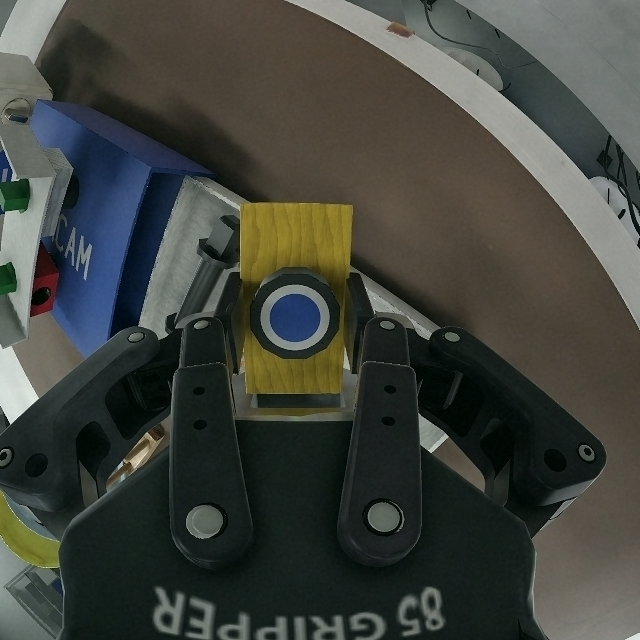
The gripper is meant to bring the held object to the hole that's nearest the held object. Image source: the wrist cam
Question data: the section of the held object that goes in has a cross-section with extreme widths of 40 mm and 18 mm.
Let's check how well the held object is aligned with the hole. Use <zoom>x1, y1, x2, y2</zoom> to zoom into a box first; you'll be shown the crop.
<zoom>140, 190, 460, 510</zoom>
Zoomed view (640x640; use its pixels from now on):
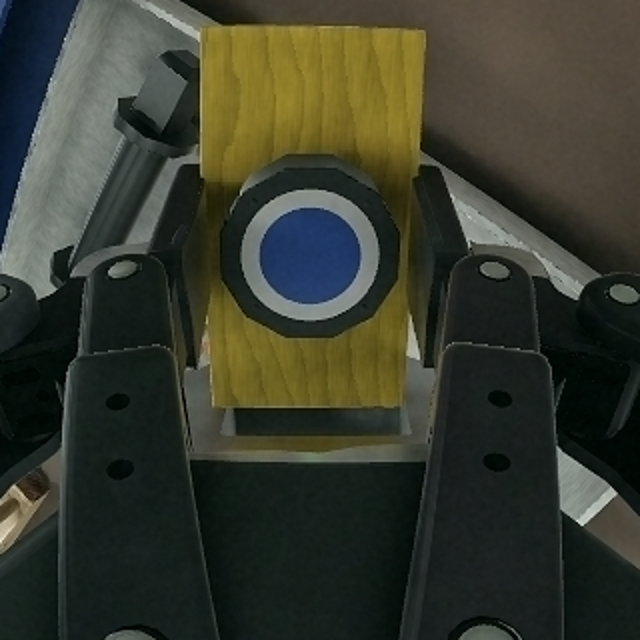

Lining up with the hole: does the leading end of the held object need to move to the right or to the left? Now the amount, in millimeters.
right, 1.7 mm

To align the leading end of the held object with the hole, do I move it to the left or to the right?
right

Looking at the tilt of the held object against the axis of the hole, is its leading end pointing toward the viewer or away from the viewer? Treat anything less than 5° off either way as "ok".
ok

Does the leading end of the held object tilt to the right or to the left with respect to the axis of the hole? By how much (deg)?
left, 1°

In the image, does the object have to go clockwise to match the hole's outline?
Yes.

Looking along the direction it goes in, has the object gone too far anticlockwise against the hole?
Yes

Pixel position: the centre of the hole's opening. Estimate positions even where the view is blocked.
(316, 413)

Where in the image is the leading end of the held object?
(307, 387)

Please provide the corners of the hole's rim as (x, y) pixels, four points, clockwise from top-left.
(231, 392), (402, 392), (411, 434), (219, 435)

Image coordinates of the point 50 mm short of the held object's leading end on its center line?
(309, 161)

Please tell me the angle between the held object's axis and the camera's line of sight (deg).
60°

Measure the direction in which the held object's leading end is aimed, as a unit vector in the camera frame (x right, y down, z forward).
[-0.03, 0.95, 0.32]

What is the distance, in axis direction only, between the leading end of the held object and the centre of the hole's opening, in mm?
6.0 mm

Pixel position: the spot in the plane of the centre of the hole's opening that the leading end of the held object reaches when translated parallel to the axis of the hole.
(308, 410)

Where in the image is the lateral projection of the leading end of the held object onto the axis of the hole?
(315, 390)
